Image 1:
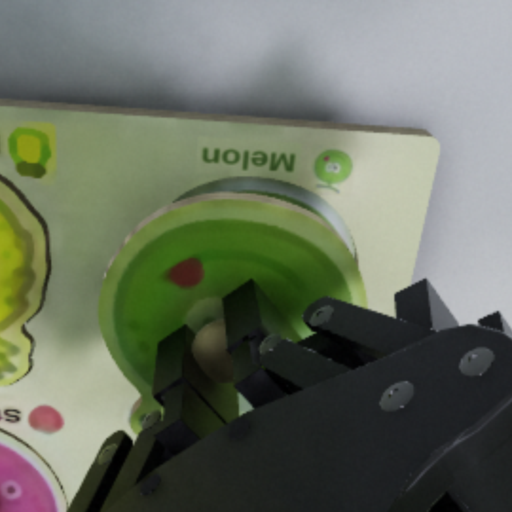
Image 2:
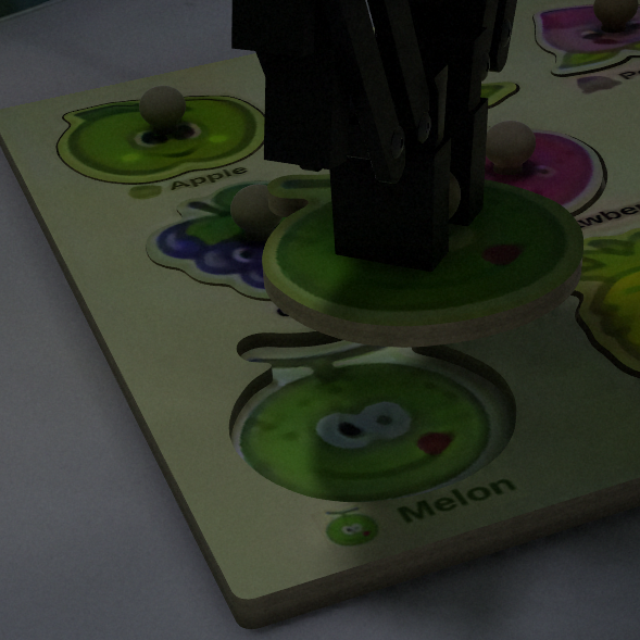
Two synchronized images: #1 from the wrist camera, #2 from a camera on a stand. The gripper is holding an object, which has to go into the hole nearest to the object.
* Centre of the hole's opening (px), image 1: (247, 299)
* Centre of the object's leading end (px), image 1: (232, 337)
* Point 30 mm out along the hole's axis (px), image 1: (255, 360)
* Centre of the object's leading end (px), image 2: (402, 248)
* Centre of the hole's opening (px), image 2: (357, 395)
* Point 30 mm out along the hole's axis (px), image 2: (352, 261)
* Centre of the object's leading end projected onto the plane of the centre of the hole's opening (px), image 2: (403, 410)
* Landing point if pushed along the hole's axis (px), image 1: (226, 268)

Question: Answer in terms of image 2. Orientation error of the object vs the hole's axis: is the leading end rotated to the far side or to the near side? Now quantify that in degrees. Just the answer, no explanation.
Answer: Near side, 0.7°

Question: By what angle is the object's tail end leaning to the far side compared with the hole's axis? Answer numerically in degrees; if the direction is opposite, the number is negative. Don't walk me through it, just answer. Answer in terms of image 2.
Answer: 0.7

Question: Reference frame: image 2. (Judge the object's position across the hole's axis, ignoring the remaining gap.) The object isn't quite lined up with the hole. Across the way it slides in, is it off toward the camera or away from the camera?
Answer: toward

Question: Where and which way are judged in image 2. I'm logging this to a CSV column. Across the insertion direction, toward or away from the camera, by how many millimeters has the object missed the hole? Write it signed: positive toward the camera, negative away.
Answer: 5.2

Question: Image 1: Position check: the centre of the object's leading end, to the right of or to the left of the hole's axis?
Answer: Left

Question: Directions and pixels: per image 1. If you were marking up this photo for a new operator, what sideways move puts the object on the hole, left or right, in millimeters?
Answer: Right, 4.3 mm
